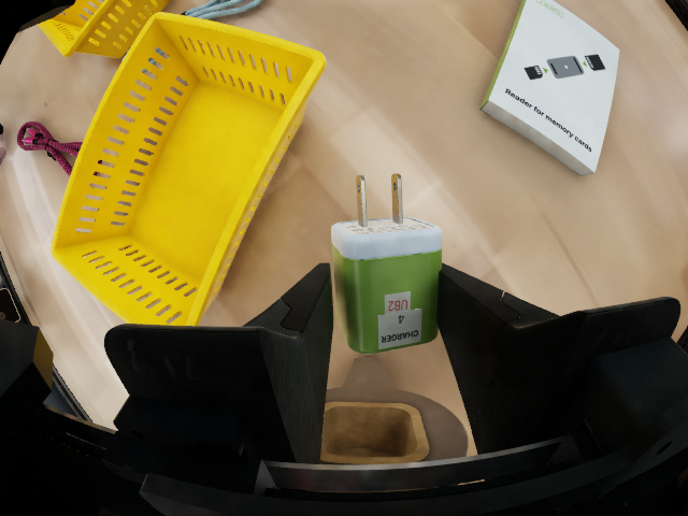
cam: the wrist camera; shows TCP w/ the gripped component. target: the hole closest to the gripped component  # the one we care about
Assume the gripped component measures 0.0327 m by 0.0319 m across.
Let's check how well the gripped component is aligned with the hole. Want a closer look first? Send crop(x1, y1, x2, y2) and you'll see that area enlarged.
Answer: crop(150, 126, 540, 516)
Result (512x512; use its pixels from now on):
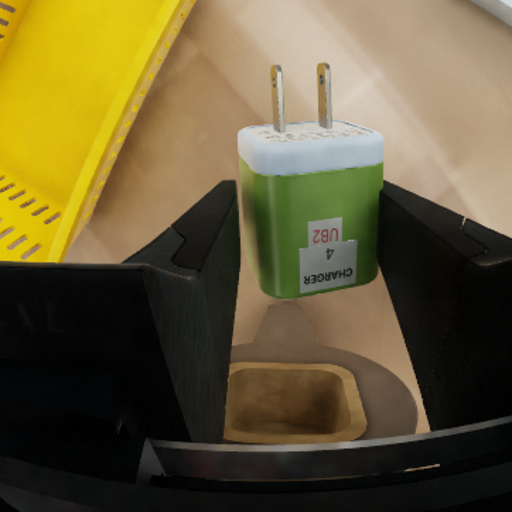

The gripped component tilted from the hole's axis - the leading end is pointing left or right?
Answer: Right

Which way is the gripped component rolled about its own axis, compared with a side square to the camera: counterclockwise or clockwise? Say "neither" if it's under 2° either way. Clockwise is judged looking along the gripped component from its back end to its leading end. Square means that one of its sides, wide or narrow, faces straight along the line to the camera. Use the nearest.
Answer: Counterclockwise

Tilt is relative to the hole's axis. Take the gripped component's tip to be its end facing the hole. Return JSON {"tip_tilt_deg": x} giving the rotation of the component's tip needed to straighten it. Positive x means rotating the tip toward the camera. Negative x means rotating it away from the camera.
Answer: {"tip_tilt_deg": 11}

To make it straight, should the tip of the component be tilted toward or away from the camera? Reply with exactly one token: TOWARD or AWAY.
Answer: TOWARD

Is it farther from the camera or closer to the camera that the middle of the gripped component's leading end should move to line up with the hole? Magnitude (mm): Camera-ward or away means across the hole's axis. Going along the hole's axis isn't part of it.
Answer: Closer, 10 mm

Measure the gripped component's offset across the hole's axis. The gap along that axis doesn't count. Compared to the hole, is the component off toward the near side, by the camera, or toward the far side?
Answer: Toward the far side, 10 mm.

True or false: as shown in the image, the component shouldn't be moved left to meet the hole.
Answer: False

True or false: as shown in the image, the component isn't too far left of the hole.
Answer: True

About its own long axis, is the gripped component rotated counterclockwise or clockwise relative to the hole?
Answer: Counterclockwise

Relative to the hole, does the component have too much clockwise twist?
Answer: No.
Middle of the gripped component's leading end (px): [309, 268]
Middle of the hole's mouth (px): [286, 398]
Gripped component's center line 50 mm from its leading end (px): [305, 88]
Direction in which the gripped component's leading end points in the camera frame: [0.06, 0.96, 0.26]
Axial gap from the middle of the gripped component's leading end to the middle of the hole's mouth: 37 mm
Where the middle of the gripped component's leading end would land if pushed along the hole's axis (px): [302, 380]
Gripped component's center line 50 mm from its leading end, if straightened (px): [315, 89]
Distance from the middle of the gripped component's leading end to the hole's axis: 11 mm
